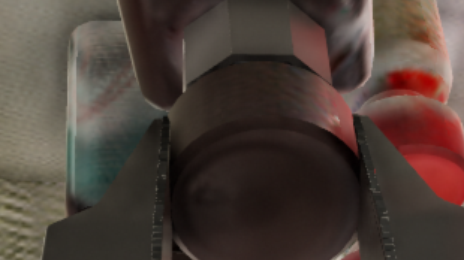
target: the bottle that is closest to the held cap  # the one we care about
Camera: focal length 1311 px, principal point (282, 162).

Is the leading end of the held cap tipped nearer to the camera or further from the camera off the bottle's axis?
further
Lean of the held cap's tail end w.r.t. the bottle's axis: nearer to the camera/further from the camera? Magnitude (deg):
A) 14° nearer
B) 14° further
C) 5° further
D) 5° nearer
A
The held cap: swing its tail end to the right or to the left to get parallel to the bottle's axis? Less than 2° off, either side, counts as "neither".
neither
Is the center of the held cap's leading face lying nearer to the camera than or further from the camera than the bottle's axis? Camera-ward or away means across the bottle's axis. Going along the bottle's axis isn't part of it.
nearer
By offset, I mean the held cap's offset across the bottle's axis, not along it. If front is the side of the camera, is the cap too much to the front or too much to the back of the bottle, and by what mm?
Too much to the front, 2.2 mm.
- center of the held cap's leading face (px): (259, 142)
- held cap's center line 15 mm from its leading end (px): (264, 208)
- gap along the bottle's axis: 9.0 mm
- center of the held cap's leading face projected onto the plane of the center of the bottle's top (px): (255, 96)
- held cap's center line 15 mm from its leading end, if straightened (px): (267, 227)
